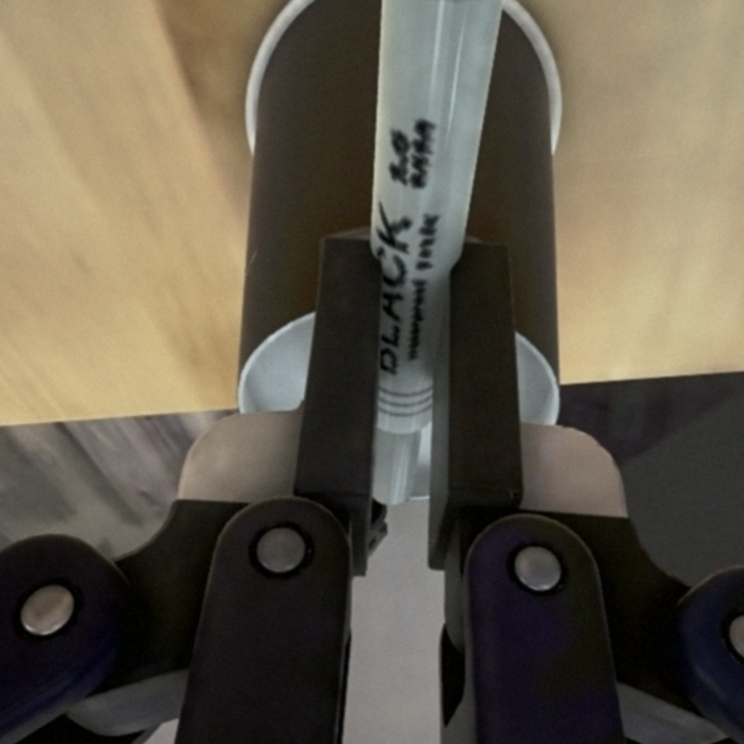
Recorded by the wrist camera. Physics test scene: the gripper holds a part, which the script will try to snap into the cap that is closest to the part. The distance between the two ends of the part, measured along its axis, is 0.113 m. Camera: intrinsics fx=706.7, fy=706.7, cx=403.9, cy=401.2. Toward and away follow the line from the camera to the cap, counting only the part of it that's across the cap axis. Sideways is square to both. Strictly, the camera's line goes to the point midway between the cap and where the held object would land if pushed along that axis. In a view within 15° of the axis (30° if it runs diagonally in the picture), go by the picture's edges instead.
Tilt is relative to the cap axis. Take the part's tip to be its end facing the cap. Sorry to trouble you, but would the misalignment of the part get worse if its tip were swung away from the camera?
Yes
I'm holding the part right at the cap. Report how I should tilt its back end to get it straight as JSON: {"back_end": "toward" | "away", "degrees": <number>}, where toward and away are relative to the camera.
{"back_end": "away", "degrees": 12.2}
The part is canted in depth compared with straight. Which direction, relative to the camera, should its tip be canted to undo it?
Toward the camera
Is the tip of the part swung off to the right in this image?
Yes.
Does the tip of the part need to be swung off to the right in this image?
No.
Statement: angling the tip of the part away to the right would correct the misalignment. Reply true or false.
false
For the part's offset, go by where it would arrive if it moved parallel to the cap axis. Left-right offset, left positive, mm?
-3 mm
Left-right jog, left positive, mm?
3 mm
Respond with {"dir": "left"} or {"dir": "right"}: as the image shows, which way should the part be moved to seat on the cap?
{"dir": "left"}
